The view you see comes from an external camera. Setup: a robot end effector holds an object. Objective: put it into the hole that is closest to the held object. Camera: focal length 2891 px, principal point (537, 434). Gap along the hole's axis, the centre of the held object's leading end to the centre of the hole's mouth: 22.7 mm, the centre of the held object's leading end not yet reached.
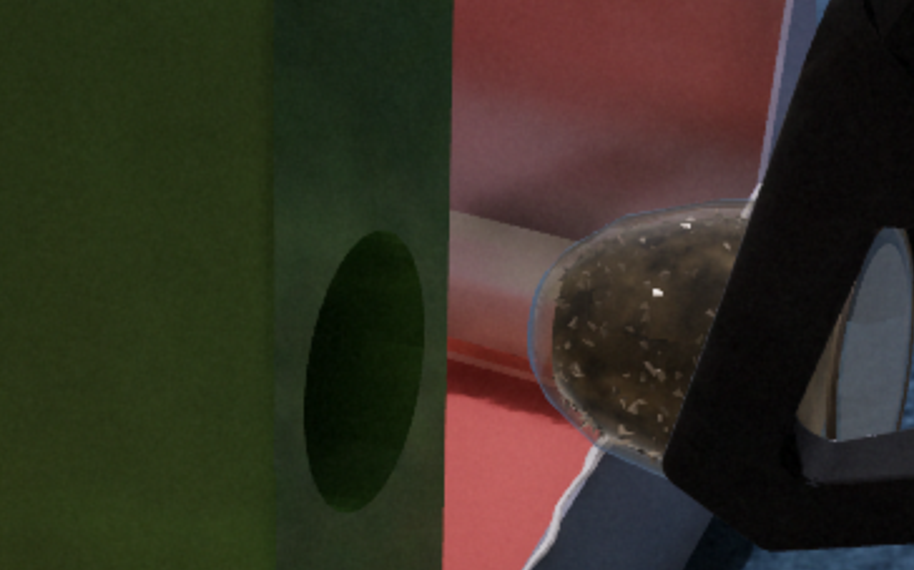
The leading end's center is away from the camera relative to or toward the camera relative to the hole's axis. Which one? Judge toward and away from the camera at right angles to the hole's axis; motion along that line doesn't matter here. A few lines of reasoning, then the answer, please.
Leading end at (548, 323), hole at (366, 372)
Gap along the axis ≈ 22.7 mm
Pushed straight in, it lands at (346, 295)
Its miss has a component of 30.8 px toward the camera
Scale that way ≈ 3.81 px/mm
Offset = 30.8 / 3.81 = 8.1 mm
Final answer: Toward
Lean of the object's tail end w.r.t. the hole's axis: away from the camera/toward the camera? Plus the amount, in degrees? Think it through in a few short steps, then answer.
If it were straight, the object would be seen about 70° from end-on
It's seen about 69° from end-on
Its tail end leans 70 - 69 = 1° toward the camera, so its leading end points away from the camera
Final answer: Toward, 1 degree
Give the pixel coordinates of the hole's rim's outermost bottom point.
(346, 513)
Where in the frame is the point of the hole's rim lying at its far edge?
(421, 378)
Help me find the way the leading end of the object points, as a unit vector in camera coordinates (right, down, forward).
[-0.93, -0.13, 0.35]
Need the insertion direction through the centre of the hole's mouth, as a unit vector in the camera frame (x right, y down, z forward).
[-0.93, -0.14, 0.34]
